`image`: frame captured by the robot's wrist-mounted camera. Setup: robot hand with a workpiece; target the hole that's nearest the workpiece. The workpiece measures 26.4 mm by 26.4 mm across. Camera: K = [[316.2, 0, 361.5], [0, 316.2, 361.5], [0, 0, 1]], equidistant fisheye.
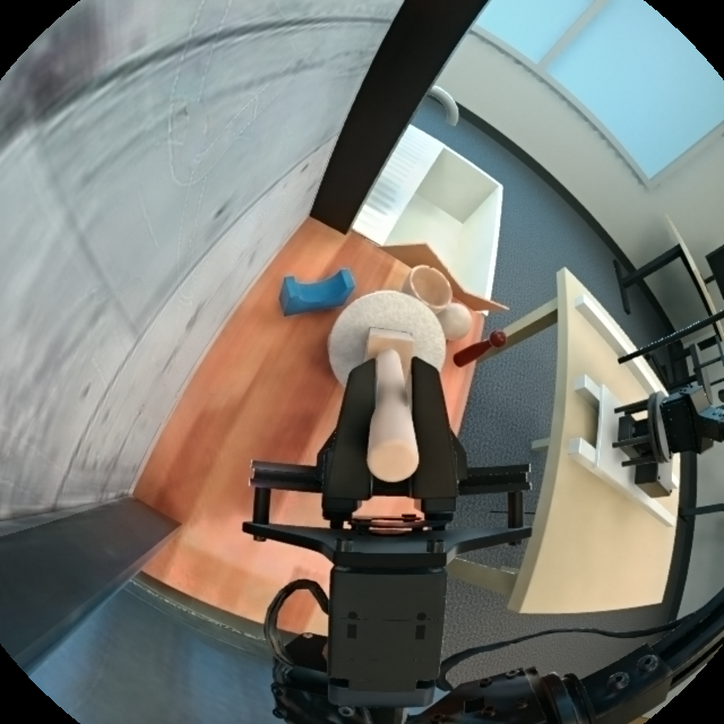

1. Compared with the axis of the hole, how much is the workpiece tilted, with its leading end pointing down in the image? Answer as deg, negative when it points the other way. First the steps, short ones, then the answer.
Leading end at [386, 349]
50 mm back along its center line: [389, 367]
If it were straight, that would be at [389, 368]
The difference has a component of 1.2 px up in the image
At about 1.85 px/mm, that's 1.2 / 1.85 = 0.6 mm
Its back end leans asin(0.6 / 50) = 1° that way, so its leading end points down in the image
So: 1
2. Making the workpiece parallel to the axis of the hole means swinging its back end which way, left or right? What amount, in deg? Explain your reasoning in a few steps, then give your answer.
Leading end at [386, 349]
50 mm back along its center line: [389, 367]
If it were straight, that would be at [389, 368]
The difference has a component of 0.4 px left
At about 1.91 px/mm, that's 0.4 / 1.91 = 0.2 mm
Its back end leans asin(0.2 / 50) = 0° that way
So: 0 deg
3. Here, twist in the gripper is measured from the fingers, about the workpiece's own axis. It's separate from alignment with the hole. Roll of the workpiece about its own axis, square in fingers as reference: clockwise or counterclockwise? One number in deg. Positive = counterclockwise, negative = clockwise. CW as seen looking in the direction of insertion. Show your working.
Across its leading end, its midline runs from [367, 346] to [406, 352]
Square in the fingers, that would run from [367, 349] to [406, 349]
So it's rolled about 8° clockwise
So: -8
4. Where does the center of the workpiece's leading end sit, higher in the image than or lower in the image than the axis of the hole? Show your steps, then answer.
Leading end at [386, 349], hole at [387, 351]
Gap along the axis ≈ 1.6 mm
Pushed straight in, it lands at [386, 348]
Its miss has a component of 2.4 px up in the image
Scale that way ≈ 1.43 px/mm
Offset = 2.4 / 1.43 = 1.7 mm
So: higher
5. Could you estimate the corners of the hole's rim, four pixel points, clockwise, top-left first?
[368, 326], [412, 332], [405, 375], [363, 369]
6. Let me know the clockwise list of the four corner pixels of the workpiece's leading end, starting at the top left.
[370, 327], [409, 332], [403, 370], [365, 365]
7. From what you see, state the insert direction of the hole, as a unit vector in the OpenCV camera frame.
[0.05, -0.24, 0.97]
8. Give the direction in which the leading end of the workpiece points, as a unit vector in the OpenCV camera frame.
[0.05, -0.23, 0.97]
